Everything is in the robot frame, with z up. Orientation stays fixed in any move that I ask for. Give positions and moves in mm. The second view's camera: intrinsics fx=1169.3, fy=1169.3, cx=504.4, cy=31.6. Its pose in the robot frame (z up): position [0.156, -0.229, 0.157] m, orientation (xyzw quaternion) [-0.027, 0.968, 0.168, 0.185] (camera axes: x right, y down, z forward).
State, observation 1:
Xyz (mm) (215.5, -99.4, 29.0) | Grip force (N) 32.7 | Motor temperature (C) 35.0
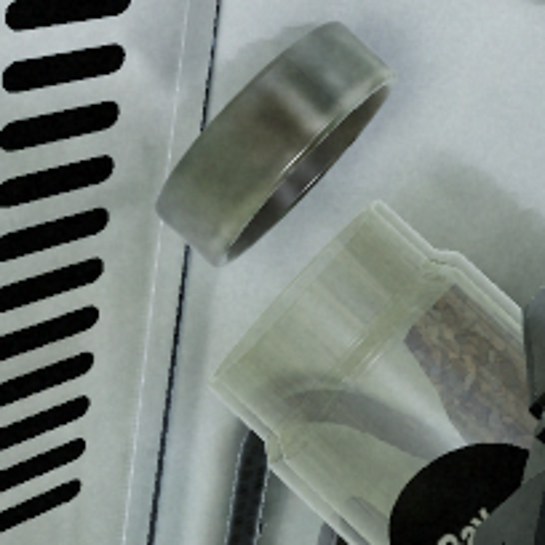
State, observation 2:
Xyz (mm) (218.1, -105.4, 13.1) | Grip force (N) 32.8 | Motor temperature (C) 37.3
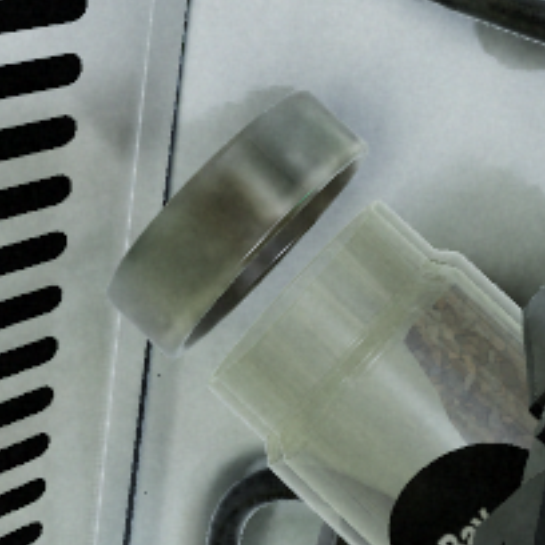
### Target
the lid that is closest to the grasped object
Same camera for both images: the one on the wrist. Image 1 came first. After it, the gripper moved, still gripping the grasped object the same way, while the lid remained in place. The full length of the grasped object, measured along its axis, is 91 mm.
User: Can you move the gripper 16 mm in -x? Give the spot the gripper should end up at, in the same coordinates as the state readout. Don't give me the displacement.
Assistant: (202.1, -105.4, 13.1)

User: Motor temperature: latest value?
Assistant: 37.3 C
